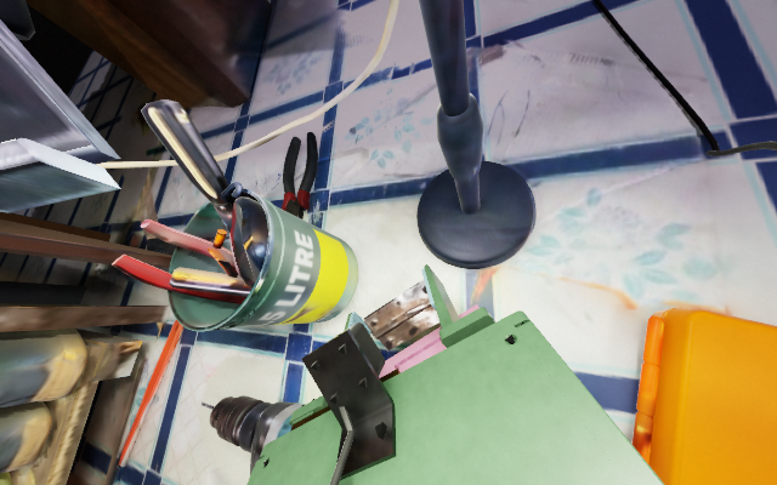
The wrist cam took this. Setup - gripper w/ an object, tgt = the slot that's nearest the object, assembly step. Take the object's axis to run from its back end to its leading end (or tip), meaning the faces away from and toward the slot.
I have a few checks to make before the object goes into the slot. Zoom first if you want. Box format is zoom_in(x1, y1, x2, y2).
zoom_in(360, 270, 490, 400)
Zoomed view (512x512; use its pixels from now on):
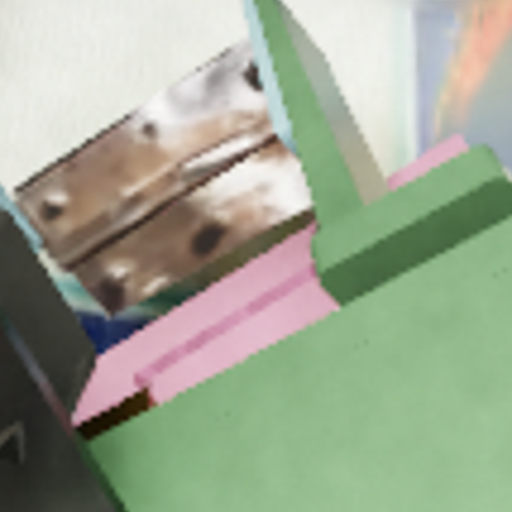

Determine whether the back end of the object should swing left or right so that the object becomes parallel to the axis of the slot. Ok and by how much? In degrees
Left, 1°

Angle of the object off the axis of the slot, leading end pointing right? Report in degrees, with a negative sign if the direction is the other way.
-1

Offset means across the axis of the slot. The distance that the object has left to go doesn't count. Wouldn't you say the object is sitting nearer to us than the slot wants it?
No

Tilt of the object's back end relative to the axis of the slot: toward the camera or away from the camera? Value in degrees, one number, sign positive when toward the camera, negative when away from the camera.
-1
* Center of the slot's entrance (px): (274, 294)
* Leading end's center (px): (237, 247)
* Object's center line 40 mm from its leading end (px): (134, 105)
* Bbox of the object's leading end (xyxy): [111, 173, 375, 315]
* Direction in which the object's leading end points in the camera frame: [0.58, 0.81, 0.09]
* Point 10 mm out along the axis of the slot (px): (248, 259)
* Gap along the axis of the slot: 10 mm
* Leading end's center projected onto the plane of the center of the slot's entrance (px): (262, 279)
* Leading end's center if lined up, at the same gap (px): (249, 261)
